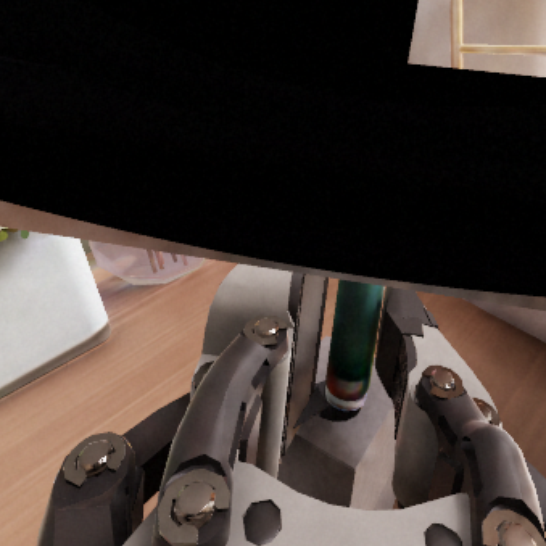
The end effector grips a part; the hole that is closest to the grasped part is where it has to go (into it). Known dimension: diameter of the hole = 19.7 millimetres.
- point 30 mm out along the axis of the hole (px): (346, 320)
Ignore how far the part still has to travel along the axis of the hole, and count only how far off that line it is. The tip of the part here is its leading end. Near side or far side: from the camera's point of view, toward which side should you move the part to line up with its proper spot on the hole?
Far side
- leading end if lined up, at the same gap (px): (336, 389)
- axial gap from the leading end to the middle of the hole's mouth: 4 mm
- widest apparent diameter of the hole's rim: 55 px
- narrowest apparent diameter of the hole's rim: 41 px
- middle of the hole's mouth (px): (334, 399)
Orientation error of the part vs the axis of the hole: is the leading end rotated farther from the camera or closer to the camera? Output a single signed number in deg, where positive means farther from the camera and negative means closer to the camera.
0.4
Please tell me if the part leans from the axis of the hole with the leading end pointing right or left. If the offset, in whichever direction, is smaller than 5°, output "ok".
ok
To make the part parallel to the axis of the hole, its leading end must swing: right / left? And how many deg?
0.3° left
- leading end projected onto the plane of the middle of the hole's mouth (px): (344, 405)
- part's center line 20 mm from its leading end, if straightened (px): (353, 341)
